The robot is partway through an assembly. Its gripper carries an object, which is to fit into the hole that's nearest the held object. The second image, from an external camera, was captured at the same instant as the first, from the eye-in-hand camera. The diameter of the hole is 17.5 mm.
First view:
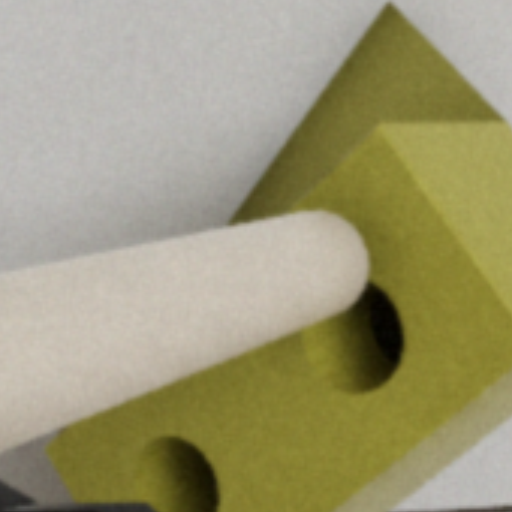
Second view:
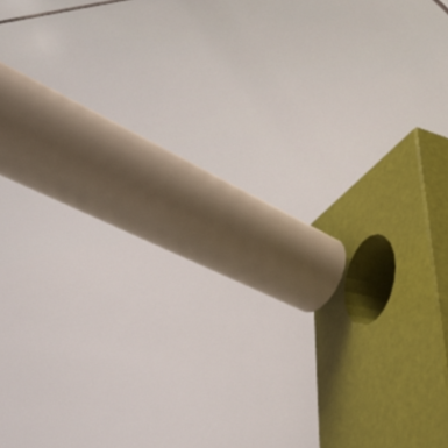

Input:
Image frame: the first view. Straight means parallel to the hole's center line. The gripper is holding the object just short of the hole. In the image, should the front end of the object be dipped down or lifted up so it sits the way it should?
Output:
down

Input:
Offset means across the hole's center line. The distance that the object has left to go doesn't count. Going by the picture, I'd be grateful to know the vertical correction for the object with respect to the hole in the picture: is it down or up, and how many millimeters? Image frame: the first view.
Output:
Down, 11 mm

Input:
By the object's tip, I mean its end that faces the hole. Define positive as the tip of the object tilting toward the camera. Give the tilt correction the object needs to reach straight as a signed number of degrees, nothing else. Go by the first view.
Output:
12
